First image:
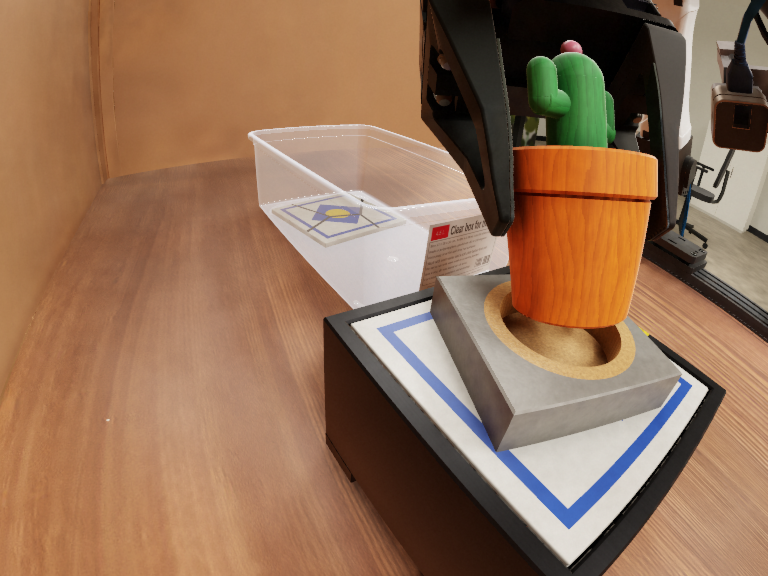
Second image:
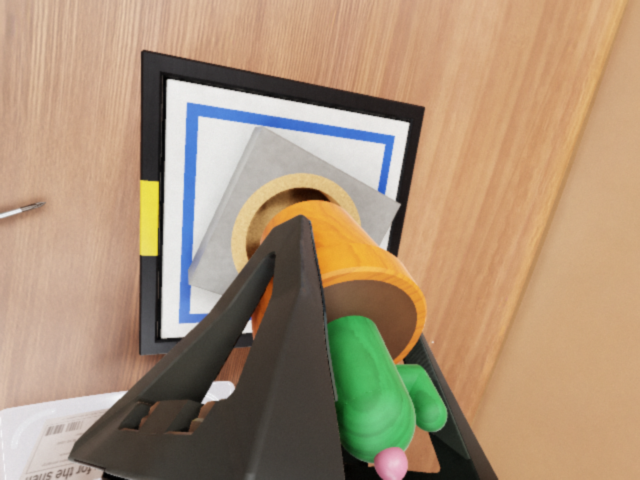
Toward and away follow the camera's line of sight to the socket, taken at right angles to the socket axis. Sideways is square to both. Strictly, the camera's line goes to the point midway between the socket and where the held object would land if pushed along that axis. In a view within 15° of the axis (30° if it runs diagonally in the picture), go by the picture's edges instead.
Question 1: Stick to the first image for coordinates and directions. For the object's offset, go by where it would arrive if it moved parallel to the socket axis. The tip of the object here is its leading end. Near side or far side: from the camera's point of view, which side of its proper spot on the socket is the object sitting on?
Near side
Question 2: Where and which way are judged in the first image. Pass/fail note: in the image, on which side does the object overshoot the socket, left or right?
Right
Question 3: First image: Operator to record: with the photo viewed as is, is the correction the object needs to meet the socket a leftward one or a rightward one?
Leftward
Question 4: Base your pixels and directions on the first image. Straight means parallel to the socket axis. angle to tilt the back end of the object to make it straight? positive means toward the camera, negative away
+11°
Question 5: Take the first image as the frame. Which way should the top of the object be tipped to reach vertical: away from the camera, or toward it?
toward
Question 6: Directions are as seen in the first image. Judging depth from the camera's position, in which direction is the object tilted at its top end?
Away from the camera's position
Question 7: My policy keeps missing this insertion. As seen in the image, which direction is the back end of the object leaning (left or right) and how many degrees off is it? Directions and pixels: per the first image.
Left, 15 degrees
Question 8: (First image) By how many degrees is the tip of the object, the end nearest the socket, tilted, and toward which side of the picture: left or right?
15° to the right
